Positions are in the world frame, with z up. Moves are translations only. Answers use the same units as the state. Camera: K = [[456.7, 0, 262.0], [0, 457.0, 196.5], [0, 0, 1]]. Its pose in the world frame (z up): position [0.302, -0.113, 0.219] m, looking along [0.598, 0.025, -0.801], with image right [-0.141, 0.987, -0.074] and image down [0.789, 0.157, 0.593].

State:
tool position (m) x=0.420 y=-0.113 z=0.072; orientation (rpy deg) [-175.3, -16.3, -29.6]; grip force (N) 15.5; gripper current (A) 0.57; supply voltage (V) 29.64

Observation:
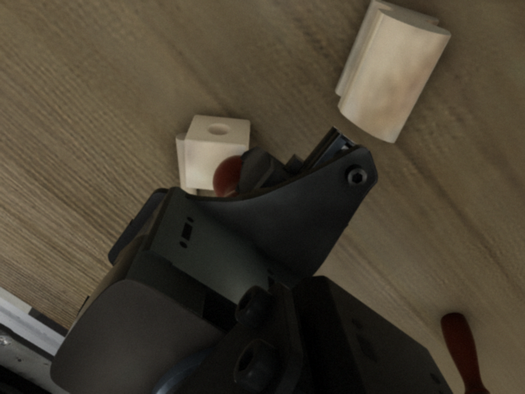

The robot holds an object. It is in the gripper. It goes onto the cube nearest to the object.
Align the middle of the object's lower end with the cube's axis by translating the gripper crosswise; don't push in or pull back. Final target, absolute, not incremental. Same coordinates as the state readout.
x=0.424 y=-0.126 z=0.072
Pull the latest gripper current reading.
0.57 A
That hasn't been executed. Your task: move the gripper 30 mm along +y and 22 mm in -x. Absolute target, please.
x=0.398 y=-0.083 z=0.072
